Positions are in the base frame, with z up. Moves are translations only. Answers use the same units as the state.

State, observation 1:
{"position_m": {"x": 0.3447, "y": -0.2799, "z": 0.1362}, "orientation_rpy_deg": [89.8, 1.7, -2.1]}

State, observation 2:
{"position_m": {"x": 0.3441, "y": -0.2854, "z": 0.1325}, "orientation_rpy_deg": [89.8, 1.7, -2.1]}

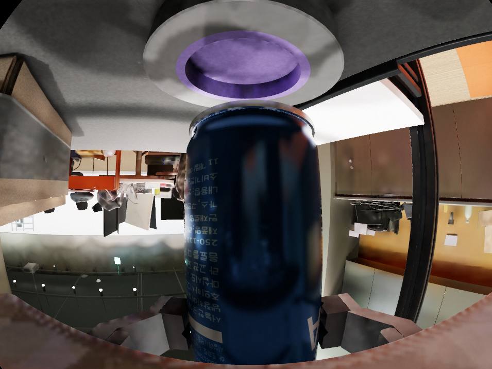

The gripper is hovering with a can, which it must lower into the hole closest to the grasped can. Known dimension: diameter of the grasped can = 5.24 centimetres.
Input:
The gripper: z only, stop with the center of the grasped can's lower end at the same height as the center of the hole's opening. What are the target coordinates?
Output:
{"x": 0.3441, "y": -0.2854, "z": 0.0991}

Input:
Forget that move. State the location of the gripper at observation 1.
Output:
{"x": 0.3447, "y": -0.2799, "z": 0.1362}

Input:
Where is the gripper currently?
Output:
{"x": 0.3441, "y": -0.2854, "z": 0.1325}
